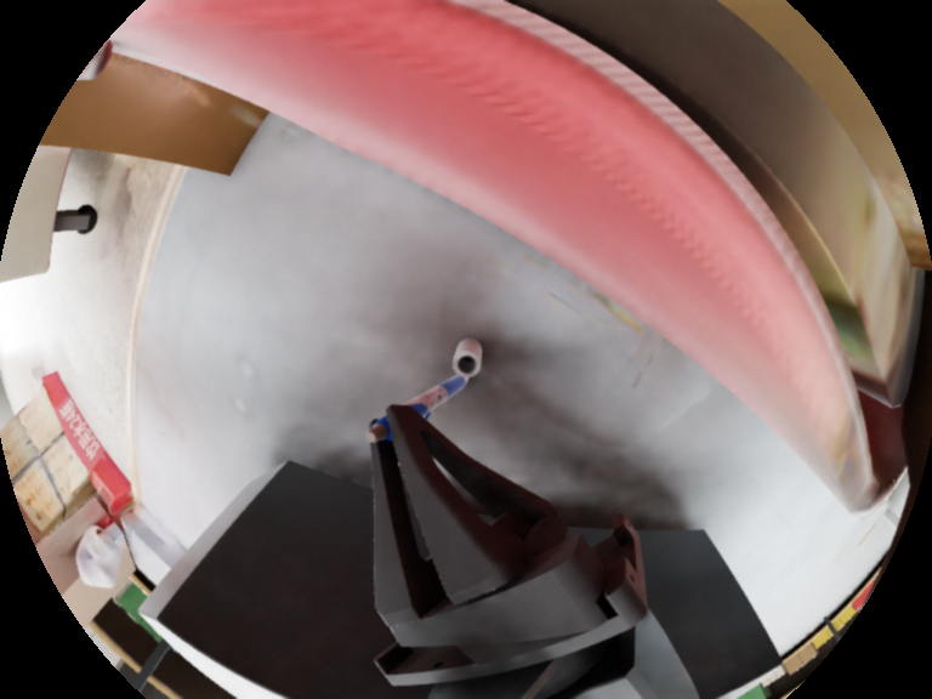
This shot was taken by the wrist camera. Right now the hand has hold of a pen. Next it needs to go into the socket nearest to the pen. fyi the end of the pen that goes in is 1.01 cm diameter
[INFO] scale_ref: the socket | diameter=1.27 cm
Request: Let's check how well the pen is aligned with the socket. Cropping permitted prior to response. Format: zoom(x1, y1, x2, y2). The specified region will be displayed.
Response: zoom(400, 310, 530, 440)
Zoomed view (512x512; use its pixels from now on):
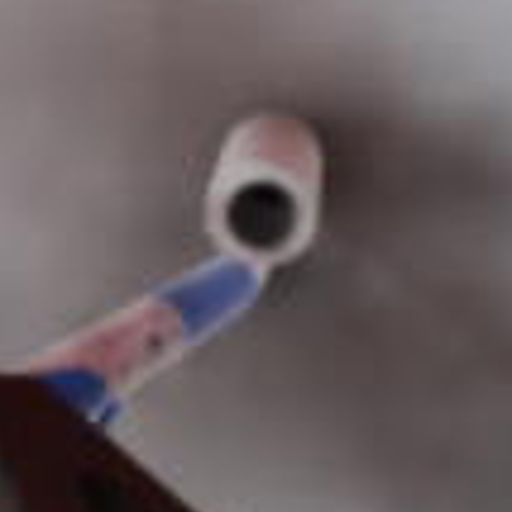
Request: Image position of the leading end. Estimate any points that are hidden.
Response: (259, 265)
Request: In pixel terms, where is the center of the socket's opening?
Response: (261, 215)
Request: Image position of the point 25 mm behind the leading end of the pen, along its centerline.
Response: (223, 288)
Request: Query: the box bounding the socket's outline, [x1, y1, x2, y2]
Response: [228, 183, 294, 246]
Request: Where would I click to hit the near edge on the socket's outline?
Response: (267, 183)
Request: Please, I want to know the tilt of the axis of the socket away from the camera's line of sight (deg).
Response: 18 deg
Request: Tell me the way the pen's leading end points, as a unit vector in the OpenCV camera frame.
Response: [0.25, -0.08, 0.97]
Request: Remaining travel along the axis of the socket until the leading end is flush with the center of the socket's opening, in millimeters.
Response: Unclear at this size: roughly 0 to 15 mm. A closer look would settle it.
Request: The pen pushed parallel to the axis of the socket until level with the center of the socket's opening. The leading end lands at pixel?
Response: (259, 260)
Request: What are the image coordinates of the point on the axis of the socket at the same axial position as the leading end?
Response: (260, 220)
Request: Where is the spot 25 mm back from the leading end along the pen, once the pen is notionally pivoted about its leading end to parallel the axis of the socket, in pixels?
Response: (250, 314)
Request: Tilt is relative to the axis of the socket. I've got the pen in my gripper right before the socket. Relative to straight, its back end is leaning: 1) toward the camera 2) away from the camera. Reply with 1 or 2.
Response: 1
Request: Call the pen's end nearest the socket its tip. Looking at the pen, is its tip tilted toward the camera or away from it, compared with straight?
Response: away
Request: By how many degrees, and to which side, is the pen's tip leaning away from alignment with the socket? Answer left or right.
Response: 13 degrees, right
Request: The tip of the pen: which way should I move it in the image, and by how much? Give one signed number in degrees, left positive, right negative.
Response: 13°
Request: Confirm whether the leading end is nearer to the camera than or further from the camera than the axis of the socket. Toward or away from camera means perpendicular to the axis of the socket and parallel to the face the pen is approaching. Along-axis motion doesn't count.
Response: further
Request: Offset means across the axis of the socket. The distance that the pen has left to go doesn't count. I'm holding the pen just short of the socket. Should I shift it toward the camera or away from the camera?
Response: I should shift it toward the camera.
